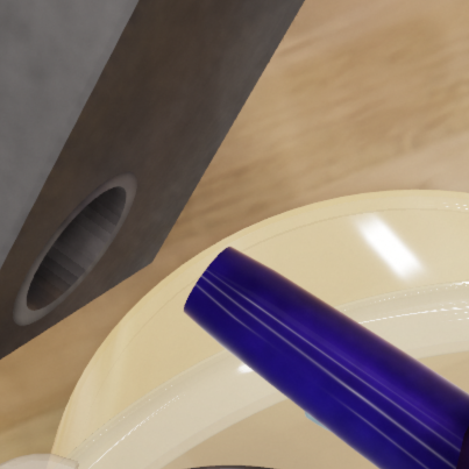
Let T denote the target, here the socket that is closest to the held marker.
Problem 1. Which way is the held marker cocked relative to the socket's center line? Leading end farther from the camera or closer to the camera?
farther

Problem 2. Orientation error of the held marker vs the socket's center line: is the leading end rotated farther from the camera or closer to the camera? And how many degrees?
farther, 3 degrees

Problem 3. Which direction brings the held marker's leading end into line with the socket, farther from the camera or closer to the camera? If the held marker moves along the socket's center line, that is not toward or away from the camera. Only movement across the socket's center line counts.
closer

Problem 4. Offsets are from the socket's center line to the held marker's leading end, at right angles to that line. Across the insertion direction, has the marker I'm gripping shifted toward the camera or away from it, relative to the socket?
It has shifted away from the camera.
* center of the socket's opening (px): (78, 248)
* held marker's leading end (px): (208, 279)
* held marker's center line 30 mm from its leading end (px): (423, 430)
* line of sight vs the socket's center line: 74 degrees
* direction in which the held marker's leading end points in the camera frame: [-0.82, -0.55, 0.15]
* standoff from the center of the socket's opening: 1.2 cm
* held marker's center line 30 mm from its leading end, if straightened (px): (421, 430)
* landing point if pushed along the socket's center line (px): (129, 224)
